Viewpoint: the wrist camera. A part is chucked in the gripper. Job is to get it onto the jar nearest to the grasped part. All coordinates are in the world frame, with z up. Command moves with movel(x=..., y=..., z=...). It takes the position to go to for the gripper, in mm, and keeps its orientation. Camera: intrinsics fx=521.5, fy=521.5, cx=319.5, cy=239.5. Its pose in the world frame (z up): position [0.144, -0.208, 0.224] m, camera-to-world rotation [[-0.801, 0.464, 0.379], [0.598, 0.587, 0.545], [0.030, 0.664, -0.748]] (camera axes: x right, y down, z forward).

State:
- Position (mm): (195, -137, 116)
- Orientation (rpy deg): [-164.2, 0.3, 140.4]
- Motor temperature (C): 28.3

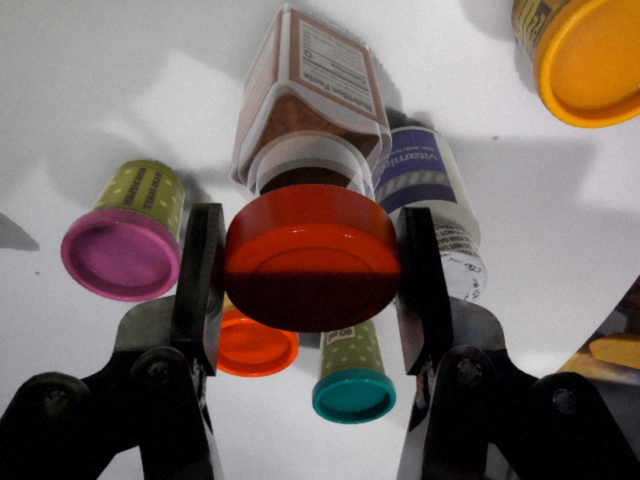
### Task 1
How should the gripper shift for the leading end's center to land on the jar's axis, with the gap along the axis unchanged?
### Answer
movel(x=197, y=-135, z=116)
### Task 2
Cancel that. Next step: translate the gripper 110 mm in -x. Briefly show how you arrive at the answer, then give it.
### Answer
Now at (195, -137, 116)
Move by (-110, 0, 0)
x: 195 - 110 = 85
y: -137 + 0 = -137
z: 116 + 0 = 116
Answer: movel(x=85, y=-137, z=116)
